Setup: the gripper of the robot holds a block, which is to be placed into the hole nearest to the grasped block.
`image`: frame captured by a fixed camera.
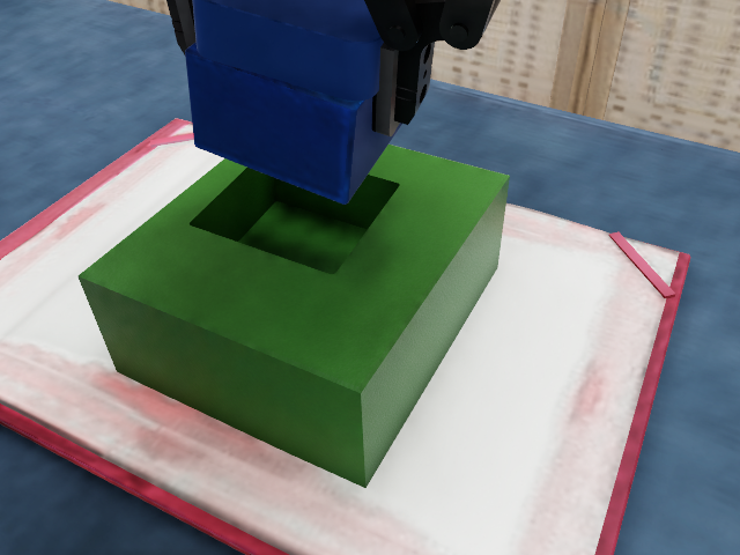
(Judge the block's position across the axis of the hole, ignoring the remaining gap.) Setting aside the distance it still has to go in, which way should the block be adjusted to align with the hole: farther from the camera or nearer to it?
Nearer

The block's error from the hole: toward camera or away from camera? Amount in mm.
Away from camera, 2.2 mm.

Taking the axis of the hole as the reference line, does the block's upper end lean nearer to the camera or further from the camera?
Nearer

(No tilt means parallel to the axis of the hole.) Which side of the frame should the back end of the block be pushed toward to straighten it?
Left

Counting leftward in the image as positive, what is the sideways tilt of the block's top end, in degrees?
-6.3°

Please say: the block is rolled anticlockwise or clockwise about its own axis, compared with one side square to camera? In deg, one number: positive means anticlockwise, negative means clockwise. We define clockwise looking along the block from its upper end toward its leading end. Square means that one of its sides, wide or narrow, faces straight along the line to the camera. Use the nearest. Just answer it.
-28.5

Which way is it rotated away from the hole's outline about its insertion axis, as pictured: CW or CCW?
CCW

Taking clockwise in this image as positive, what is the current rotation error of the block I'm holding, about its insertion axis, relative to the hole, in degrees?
-2.8°

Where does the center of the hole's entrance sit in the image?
[297, 203]

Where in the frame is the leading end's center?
[303, 135]

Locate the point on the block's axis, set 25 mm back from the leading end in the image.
[304, 75]

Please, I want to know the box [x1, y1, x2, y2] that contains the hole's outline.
[180, 146, 408, 275]

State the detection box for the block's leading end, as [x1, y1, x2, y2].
[185, 77, 411, 206]

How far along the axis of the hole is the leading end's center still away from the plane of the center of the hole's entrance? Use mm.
29.5 mm

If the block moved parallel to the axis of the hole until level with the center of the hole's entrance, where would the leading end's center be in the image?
[309, 199]
